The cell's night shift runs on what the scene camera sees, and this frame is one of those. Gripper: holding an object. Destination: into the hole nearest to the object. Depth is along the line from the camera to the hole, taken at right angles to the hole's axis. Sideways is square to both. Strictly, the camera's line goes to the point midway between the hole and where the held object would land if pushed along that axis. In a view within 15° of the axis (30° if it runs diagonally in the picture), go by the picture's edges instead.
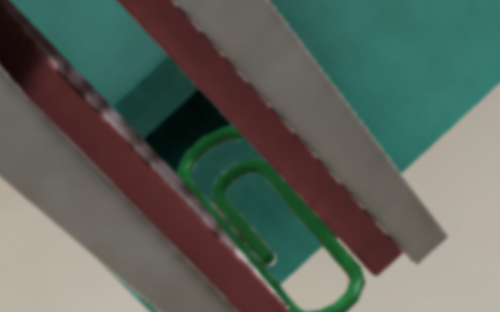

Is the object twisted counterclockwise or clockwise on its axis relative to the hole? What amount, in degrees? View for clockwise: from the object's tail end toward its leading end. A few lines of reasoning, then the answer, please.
Across its leading end, its midline runs from [173, 160] to [232, 120]
Matched to the hole, that would run from [176, 164] to [229, 115]
So it's rolled about 10° clockwise
Answer: clockwise, 10°

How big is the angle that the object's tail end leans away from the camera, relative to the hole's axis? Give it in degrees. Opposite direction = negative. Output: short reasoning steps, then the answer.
If it were straight, the object would be seen about 37° from end-on
It's seen about 36° from end-on
Its tail end leans 37 - 36 = 1° closer to the camera, so its leading end points farther from the camera
Answer: -1

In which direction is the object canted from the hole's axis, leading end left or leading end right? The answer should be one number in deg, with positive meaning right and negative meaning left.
1

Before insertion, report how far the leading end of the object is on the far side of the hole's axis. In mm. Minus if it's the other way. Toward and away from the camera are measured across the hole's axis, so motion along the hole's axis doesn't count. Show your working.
Leading end at [203, 140], hole at [173, 144]
Gap along the axis ≈ 2.4 mm
Pushed straight in, it lands at [191, 127]
Its miss has a component of 0.9 px closer to the camera
Scale that way ≈ 9.46 px/mm
Offset = 0.9 / 9.46 = 0.1 mm
Answer: -0.1

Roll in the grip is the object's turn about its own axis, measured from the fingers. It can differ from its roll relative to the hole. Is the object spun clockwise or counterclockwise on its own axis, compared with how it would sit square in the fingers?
clockwise

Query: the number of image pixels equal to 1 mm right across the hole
11.9

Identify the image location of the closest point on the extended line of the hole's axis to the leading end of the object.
[184, 157]
